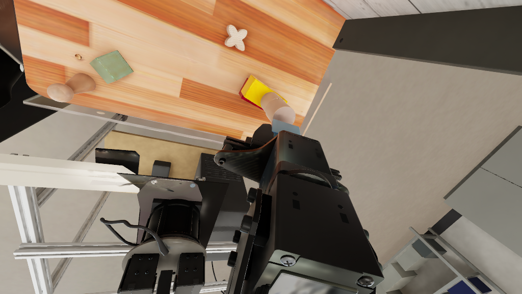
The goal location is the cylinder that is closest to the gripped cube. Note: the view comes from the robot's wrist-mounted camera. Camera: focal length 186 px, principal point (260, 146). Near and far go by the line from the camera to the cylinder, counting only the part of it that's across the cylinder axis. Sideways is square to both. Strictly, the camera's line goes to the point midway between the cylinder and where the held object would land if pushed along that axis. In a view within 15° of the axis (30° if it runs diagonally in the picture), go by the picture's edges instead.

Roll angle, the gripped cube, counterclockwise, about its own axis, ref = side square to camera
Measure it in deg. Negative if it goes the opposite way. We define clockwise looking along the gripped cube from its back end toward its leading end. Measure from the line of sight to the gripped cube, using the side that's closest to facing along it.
-19
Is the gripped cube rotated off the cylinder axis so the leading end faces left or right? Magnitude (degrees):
Right, 16°
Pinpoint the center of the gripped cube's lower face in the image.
(281, 134)
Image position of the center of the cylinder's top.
(284, 118)
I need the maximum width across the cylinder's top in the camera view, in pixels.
26 px
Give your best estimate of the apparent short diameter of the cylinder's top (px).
21 px
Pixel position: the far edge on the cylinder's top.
(290, 126)
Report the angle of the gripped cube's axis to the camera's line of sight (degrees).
28°
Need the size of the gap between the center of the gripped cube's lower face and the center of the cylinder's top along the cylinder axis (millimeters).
22 mm
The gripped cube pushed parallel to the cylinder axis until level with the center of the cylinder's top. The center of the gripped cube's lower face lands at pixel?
(274, 126)
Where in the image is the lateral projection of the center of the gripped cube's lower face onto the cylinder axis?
(291, 126)
